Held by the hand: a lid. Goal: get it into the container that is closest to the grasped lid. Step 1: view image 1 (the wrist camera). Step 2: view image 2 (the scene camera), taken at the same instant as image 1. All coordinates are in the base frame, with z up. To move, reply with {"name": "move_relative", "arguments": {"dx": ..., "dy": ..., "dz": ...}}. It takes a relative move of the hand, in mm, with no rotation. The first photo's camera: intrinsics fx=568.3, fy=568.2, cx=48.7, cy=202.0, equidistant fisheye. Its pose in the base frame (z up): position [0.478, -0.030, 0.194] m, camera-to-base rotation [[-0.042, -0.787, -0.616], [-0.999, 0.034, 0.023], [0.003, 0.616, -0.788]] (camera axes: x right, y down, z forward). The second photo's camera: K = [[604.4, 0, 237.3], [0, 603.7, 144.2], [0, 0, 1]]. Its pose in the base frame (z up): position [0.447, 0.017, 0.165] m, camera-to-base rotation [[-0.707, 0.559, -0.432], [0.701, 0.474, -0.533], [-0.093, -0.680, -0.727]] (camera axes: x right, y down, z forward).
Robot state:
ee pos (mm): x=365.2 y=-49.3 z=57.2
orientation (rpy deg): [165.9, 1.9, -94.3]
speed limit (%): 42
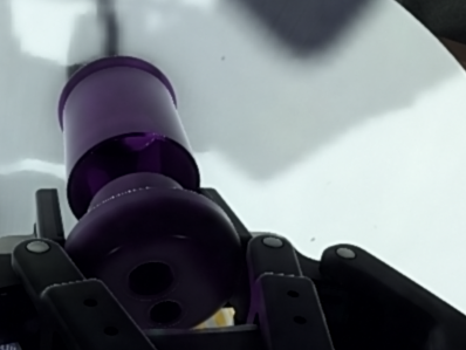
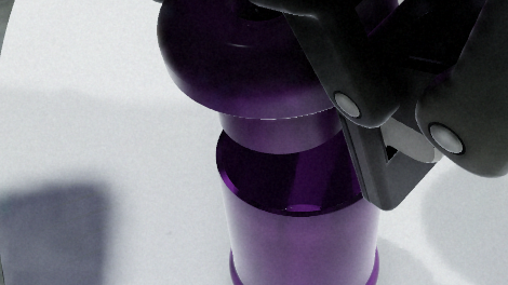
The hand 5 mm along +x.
{"name": "move_relative", "arguments": {"dx": 5.0, "dy": 0.0, "dz": 0.0}}
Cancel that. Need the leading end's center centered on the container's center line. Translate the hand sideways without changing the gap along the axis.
{"name": "move_relative", "arguments": {"dx": -6.6, "dy": -1.5, "dz": 0.0}}
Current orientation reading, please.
[165.9, 1.9, -94.3]
